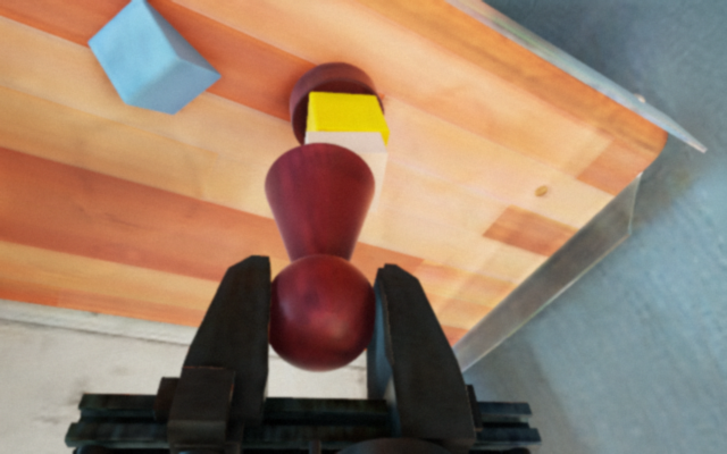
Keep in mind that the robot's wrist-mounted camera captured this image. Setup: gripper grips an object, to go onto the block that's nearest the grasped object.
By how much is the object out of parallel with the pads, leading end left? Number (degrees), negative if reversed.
1

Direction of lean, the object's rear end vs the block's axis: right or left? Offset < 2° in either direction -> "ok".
left

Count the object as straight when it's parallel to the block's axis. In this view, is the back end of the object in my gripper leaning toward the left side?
Yes

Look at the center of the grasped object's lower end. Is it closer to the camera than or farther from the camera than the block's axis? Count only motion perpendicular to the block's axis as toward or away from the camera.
closer

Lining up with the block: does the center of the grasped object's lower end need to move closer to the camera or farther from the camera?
farther

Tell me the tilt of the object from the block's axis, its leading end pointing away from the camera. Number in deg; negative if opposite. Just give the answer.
1

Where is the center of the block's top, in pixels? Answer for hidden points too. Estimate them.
x=345, y=185

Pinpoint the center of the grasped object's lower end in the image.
x=320, y=187

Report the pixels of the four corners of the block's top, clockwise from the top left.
x=308, y=152, x=389, y=152, x=377, y=213, x=305, y=214

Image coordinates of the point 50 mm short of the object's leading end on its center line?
x=321, y=297

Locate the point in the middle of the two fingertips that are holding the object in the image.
x=321, y=287

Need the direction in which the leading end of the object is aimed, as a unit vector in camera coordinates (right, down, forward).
[-0.07, -0.69, 0.72]

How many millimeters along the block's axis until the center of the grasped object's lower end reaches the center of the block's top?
2.4 mm

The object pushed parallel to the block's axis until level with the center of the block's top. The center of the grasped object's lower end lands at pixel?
x=319, y=183
